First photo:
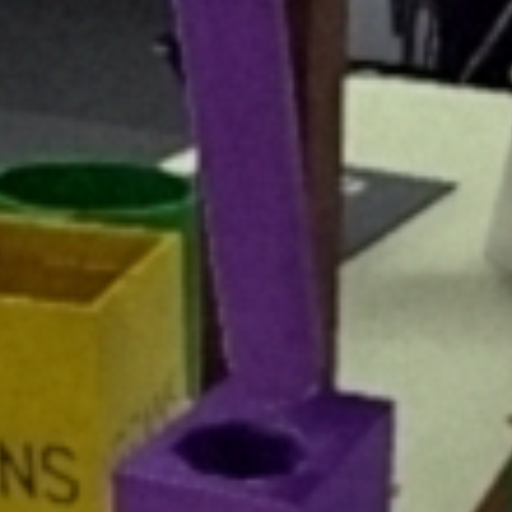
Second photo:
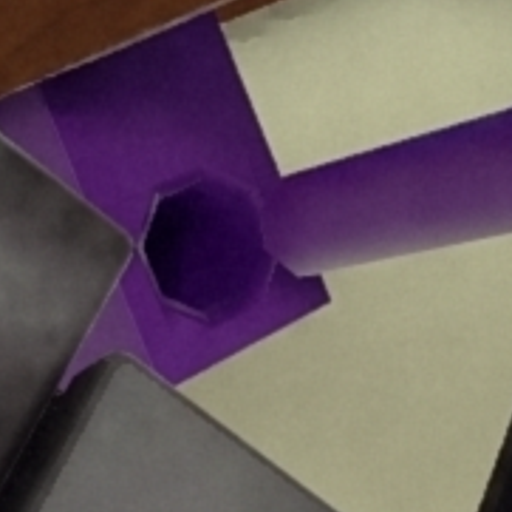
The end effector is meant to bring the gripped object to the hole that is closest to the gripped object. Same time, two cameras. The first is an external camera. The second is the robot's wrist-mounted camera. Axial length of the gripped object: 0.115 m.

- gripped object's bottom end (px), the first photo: [280, 394]
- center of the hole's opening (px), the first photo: [243, 448]
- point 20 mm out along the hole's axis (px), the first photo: [242, 258]
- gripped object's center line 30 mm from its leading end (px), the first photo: [238, 76]
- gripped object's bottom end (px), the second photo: [295, 226]
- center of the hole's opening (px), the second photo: [210, 245]
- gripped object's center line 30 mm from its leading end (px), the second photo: [454, 186]
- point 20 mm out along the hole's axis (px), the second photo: [331, 210]
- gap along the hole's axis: 7.3 mm
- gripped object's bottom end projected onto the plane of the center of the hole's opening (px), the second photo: [253, 238]
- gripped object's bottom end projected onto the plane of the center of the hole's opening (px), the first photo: [279, 461]
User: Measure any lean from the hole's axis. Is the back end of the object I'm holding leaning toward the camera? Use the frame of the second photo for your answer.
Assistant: Yes.
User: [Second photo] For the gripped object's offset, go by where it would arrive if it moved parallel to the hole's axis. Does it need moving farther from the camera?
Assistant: No.
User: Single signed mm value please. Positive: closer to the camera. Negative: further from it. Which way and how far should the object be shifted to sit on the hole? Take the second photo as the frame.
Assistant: 4.6
